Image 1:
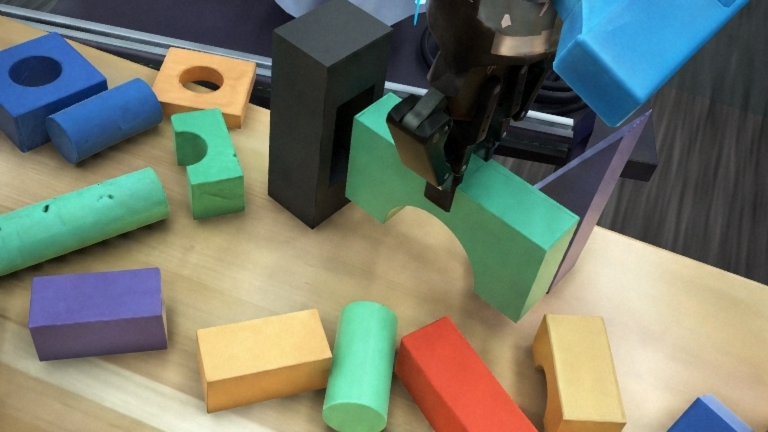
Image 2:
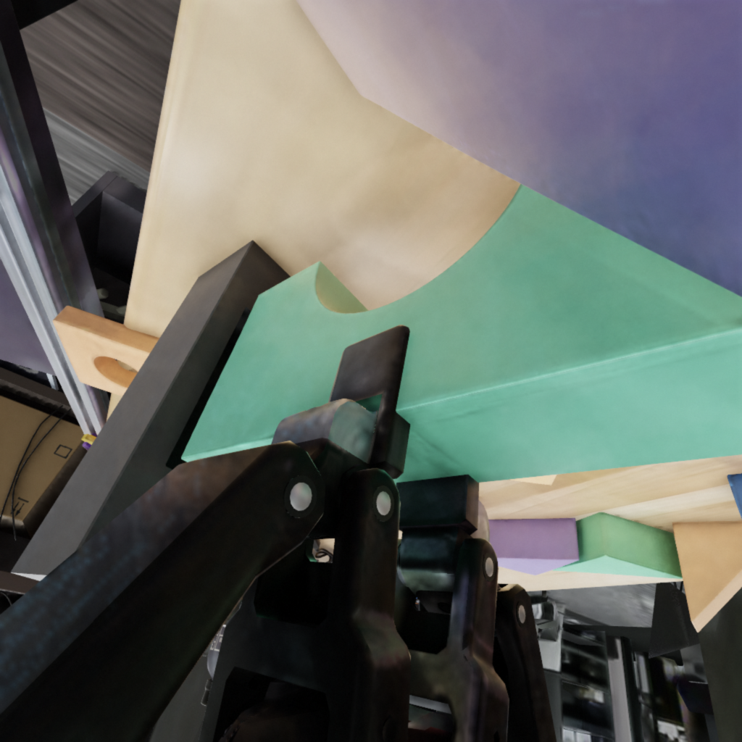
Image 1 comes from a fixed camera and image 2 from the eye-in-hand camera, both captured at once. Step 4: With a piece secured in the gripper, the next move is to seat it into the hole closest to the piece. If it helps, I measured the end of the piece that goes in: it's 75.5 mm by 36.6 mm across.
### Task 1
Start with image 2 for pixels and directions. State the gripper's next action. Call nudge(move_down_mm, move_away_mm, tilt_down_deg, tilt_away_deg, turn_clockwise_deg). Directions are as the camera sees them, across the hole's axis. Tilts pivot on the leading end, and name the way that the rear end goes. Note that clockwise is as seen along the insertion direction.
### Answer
nudge(1.8, 1.9, 0, 0, 1)
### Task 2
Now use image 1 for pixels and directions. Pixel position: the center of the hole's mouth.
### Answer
x=350, y=138
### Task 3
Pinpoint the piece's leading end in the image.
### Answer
x=366, y=145
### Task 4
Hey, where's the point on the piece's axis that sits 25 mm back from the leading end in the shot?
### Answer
x=393, y=164
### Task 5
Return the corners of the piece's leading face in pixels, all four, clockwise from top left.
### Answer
x=352, y=115, x=390, y=91, x=378, y=171, x=344, y=196
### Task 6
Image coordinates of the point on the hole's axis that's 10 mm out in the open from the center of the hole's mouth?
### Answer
x=361, y=145
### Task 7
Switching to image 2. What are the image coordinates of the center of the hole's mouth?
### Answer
x=247, y=401
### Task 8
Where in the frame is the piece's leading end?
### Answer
x=261, y=391
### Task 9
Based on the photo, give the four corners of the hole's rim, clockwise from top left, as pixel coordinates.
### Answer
x=246, y=306, x=304, y=356, x=249, y=508, x=164, y=465
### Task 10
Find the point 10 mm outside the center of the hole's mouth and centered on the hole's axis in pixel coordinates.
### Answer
x=263, y=395
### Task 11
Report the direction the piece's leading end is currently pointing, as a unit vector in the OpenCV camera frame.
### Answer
[-0.78, 0.24, 0.58]
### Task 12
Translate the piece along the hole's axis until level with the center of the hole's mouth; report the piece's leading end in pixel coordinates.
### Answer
x=242, y=398
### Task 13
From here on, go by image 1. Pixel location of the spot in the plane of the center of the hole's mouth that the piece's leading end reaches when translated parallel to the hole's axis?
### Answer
x=353, y=136
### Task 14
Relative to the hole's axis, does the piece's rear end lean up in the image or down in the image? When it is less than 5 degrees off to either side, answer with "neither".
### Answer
neither
